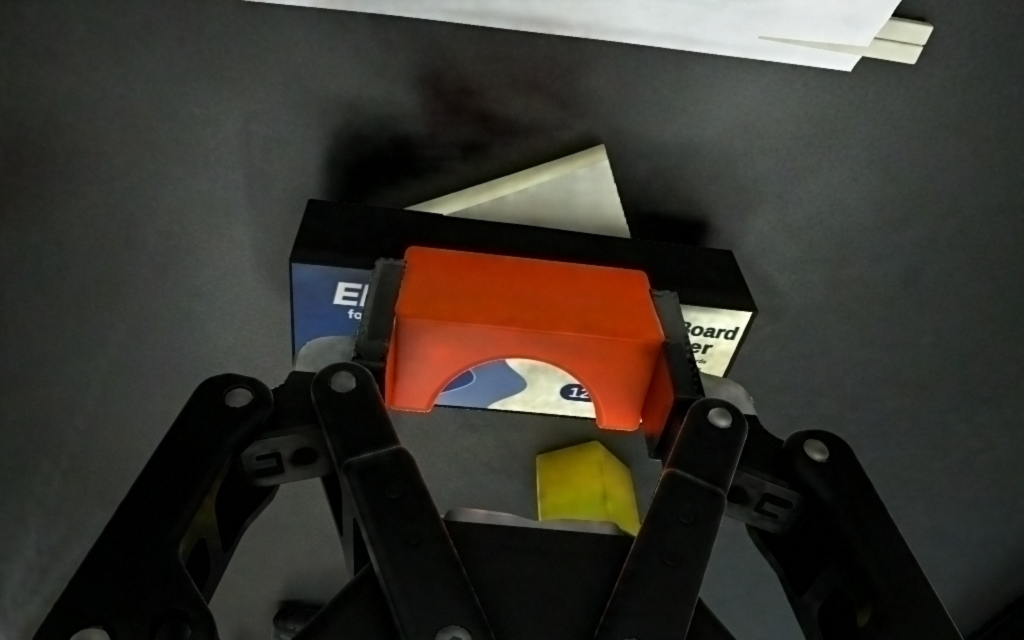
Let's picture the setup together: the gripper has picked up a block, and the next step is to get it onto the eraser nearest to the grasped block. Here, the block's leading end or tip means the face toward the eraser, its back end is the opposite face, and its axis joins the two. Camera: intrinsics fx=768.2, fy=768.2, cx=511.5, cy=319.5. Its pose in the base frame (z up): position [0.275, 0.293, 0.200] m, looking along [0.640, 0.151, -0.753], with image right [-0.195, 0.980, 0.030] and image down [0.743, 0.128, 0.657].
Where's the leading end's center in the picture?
[520, 304]
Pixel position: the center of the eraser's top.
[520, 355]
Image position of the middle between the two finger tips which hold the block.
[524, 290]
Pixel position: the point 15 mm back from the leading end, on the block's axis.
[521, 338]
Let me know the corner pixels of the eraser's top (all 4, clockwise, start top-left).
[288, 259], [765, 309], [705, 431], [294, 397]
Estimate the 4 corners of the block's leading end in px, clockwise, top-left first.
[406, 242], [647, 268], [623, 359], [401, 337]
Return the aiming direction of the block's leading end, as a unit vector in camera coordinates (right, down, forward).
[-0.01, -0.58, 0.82]
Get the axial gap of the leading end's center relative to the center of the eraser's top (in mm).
5.4
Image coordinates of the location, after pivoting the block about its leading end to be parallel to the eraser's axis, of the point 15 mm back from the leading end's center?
[523, 343]
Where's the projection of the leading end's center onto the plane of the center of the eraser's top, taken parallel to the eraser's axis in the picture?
[519, 291]
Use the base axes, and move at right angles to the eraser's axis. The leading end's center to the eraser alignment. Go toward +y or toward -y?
+y
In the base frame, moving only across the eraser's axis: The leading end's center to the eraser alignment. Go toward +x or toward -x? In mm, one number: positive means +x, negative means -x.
23.1
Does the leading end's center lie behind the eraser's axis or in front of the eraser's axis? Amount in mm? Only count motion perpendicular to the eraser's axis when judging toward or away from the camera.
23.6 mm in front
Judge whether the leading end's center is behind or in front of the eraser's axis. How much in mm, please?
23.6 mm in front
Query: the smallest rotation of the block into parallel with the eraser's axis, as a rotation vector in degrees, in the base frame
[-2, 5, 0]
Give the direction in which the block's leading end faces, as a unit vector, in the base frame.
[0.09, 0.04, -0.99]
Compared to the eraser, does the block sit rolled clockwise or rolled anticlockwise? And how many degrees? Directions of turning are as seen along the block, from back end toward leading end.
1° anticlockwise
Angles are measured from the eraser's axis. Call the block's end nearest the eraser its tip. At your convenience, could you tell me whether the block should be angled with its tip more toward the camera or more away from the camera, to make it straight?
Toward
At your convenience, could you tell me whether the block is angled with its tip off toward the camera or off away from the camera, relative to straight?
Away
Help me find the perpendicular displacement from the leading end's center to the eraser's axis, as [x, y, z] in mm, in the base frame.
[23.1, 5.0, 0.0]
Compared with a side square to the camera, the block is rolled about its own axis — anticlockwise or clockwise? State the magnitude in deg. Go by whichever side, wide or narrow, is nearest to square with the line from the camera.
9° clockwise
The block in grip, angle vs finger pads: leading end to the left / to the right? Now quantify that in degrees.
0°
